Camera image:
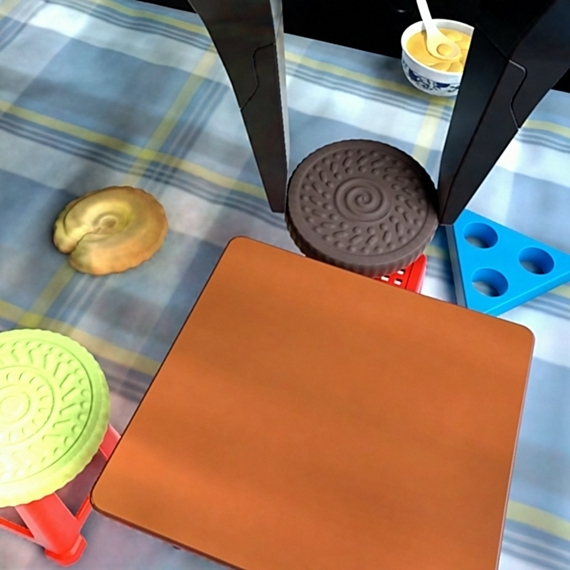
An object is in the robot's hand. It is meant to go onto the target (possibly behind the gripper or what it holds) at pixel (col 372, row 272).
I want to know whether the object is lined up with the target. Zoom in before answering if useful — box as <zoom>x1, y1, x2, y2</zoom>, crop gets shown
<zoom>210, 160, 460, 410</zoom>
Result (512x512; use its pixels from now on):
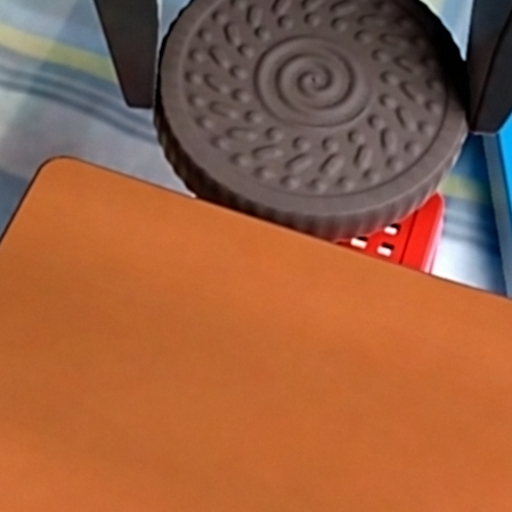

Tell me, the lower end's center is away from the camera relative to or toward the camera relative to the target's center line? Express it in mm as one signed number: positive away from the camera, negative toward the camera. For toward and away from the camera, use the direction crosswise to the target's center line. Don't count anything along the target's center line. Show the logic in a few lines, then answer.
Lower end at (305, 110), target at (333, 229)
Gap along the axis ≈ 6.5 mm
Pushed straight on, it lands at (299, 139)
Its miss has a component of 80.9 px away from the camera
Scale that way ≈ 5.17 px/mm
Offset = 80.9 / 5.17 = 15.6 mm
=> 15.6

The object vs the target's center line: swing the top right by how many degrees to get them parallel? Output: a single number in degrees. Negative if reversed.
-2

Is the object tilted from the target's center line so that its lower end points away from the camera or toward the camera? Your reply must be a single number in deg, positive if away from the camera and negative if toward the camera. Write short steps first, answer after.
Lower end at (305, 110)
10 mm back along its center line: (315, 72)
If it were straight, that would be at (315, 63)
The difference has a component of 8.1 px toward the camera
At about 5.08 px/mm, that's 8.1 / 5.08 = 1.6 mm
Its top leans asin(1.6 / 10) = 9° that way, so its lower end points away from the camera
=> 9

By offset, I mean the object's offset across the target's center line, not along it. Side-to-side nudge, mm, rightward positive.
7.8 mm

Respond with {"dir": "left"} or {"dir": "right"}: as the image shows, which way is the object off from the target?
{"dir": "left"}

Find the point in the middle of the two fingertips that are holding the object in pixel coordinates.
(317, 107)

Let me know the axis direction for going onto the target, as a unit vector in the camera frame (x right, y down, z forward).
[-0.05, 0.58, 0.81]
